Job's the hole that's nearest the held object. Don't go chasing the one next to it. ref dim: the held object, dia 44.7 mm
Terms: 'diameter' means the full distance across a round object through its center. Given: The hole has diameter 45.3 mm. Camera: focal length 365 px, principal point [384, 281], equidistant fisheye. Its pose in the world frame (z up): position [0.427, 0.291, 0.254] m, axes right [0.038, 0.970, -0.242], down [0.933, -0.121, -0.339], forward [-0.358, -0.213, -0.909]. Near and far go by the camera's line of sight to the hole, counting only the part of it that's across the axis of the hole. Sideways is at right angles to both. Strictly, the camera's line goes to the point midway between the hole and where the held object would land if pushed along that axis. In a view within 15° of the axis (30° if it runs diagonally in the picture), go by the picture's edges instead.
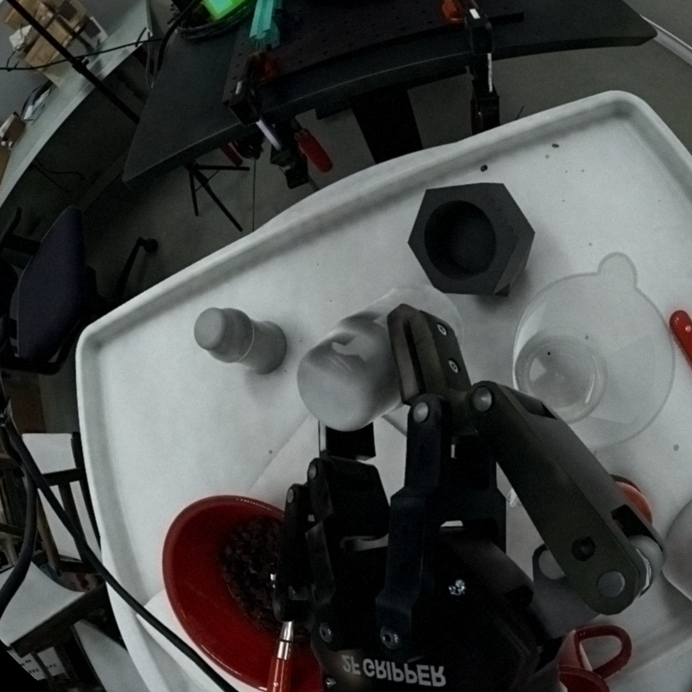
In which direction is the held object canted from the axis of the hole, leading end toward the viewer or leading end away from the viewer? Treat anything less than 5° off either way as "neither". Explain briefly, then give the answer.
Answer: If it were straight, the held object would be seen about 40° from end-on
It's seen about 30° from end-on
Its rear end leans 40 - 30 = 10° toward the viewer, so its leading end points away from the viewer
Answer: Away
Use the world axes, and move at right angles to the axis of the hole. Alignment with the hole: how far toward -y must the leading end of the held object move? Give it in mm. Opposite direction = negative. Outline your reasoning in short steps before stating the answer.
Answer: Move toward the bottom of the picture ≈ -32.7 mm, along [0.89, 0.29, -0.35]
Move away from the viewer ≈ -12.2 mm, along [0.05, -0.83, -0.55]
y: -32.7 × 0.29 + -12.2 × -0.83 = 0.6 mm
Answer: -0.6
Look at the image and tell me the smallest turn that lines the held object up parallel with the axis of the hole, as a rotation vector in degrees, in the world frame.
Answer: [9, 1, -5]
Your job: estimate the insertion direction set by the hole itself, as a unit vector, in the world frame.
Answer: [-0.45, 0.47, -0.76]
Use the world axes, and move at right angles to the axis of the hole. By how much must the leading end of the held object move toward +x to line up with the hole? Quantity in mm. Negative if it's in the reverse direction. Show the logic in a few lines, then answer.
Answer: Move toward the bottom of the picture ≈ -32.7 mm, along [0.89, 0.29, -0.35]
Move away from the viewer ≈ -12.2 mm, along [0.05, -0.83, -0.55]
x: -32.7 × 0.89 + -12.2 × 0.05 = -29.7 mm
Answer: -29.7
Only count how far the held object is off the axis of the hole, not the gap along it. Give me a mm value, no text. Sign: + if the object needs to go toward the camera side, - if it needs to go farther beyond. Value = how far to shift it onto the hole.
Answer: 12.2
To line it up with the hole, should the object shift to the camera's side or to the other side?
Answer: the camera's side
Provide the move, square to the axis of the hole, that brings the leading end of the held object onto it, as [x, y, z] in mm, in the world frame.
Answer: [-29.7, 0.7, 18.2]
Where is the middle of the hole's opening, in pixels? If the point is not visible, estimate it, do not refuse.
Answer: [458, 241]
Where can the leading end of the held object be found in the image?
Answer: [418, 328]
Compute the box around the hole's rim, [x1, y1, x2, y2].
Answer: [424, 200, 496, 280]
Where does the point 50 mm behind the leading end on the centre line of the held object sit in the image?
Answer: [361, 370]
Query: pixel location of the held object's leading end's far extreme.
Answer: [381, 342]
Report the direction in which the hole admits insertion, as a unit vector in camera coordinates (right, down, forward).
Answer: [0.62, -0.22, 0.75]
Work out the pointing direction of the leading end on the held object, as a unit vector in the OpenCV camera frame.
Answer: [0.48, -0.19, 0.86]
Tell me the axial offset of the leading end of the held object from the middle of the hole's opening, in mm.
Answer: 48.0 mm
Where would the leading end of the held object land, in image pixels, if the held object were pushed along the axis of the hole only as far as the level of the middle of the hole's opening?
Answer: [464, 301]
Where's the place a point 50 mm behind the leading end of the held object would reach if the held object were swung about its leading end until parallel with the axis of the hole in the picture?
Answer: [343, 371]
